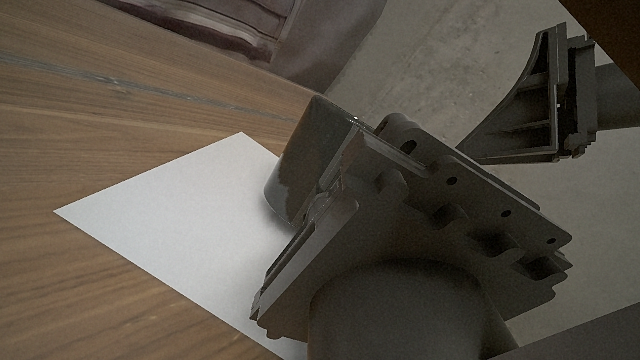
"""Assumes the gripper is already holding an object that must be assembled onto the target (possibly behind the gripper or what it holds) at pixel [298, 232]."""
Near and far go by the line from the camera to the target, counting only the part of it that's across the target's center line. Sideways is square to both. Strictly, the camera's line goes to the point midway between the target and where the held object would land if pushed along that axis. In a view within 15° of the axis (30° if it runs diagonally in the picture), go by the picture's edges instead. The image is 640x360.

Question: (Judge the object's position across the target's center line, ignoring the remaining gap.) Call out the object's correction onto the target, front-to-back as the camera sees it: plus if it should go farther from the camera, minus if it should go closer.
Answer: -13.7 mm
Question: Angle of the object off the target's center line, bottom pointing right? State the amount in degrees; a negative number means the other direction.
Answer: 5
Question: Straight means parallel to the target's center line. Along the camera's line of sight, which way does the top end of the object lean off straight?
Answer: Away from the camera
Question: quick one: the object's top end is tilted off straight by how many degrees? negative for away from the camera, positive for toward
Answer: -9°
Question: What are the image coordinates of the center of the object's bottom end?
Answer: (303, 206)
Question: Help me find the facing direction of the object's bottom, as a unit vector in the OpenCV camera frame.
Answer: [-0.50, 0.81, 0.31]
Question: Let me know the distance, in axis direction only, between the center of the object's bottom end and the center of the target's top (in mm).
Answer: 20.0 mm
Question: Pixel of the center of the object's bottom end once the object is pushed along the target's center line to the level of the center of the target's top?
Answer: (294, 218)
